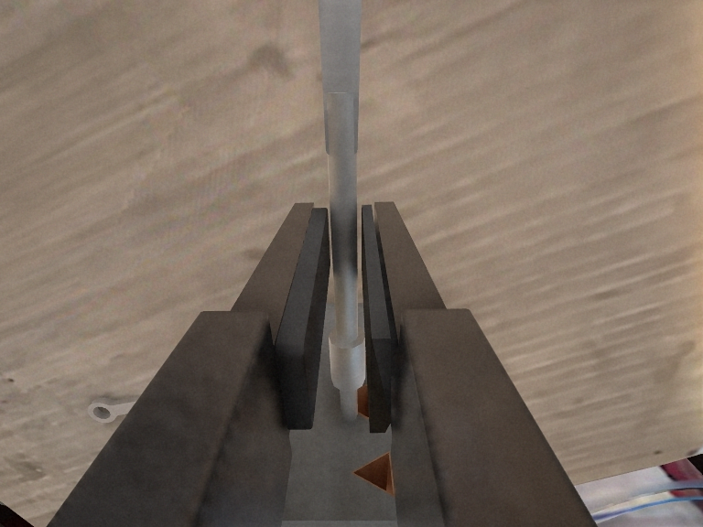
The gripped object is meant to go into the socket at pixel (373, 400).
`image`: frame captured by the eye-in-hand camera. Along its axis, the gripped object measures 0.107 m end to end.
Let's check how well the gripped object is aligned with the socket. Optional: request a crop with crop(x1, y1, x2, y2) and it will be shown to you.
crop(240, 327, 440, 527)
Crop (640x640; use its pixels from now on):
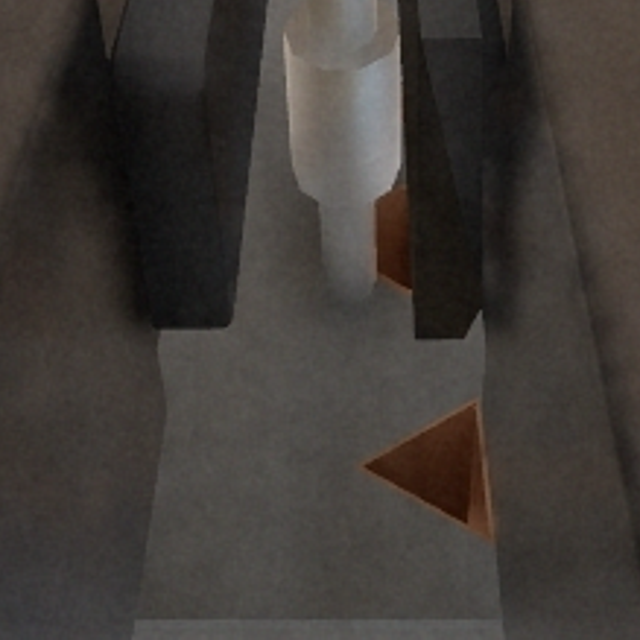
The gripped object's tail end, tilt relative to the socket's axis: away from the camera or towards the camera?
towards
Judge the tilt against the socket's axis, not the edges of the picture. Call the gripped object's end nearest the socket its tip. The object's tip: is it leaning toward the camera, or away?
away
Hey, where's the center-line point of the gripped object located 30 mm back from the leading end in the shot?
(343, 30)
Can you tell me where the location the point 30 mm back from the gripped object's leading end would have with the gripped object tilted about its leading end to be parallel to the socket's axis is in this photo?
(346, 4)
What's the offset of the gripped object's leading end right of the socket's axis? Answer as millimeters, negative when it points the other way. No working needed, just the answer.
-7.1
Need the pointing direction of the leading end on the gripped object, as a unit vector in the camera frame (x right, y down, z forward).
[0.01, 0.87, 0.50]
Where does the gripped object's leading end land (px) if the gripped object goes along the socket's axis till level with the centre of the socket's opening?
(349, 290)
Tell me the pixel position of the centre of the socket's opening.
(425, 236)
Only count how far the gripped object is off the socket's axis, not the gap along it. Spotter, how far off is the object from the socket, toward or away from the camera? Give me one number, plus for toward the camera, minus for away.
+6.6 mm
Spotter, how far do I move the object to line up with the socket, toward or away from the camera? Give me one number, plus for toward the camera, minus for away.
-6.6 mm
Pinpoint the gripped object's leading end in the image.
(349, 279)
